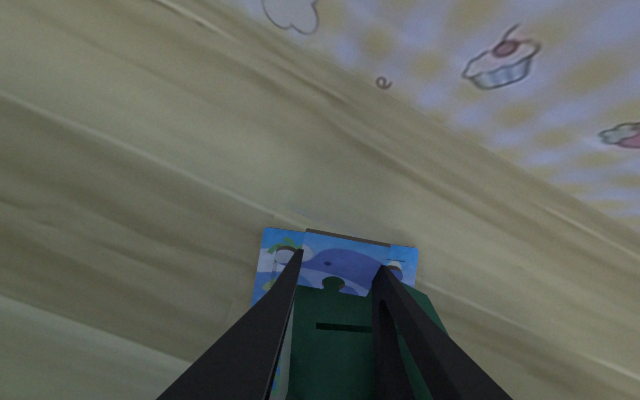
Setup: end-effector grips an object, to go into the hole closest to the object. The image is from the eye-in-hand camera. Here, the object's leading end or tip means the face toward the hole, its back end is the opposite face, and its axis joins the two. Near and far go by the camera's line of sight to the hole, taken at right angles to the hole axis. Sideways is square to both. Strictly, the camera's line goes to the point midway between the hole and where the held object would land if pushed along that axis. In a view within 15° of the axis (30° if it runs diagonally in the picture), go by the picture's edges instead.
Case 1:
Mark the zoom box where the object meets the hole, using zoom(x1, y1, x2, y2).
zoom(190, 90, 500, 400)
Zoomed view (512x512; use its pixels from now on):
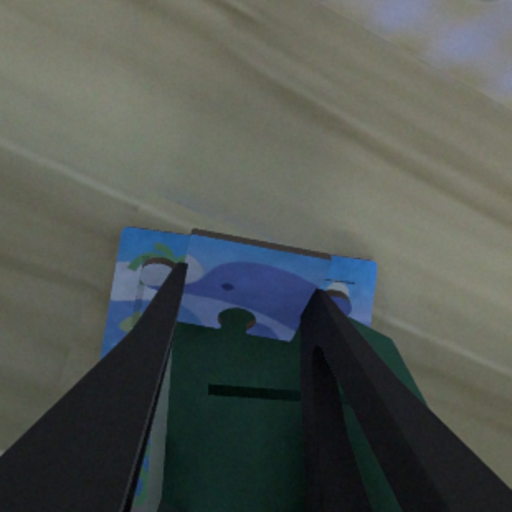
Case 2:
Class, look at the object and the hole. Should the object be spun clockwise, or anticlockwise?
anticlockwise
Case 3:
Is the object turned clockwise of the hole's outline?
Yes.
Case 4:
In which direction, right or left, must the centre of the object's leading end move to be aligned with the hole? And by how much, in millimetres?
right, 30 mm
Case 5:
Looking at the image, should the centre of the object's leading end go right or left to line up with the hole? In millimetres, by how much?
right, 30 mm
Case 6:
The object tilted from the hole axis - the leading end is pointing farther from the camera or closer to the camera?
farther
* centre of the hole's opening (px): [306, 396]
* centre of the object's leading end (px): [232, 327]
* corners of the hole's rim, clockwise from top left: [207, 383], [395, 398], [400, 408], [208, 395]
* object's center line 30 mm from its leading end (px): [254, 267]
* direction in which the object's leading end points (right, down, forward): [-0.18, 0.81, 0.55]
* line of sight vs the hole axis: 37.0°
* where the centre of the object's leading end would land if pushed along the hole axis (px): [225, 347]
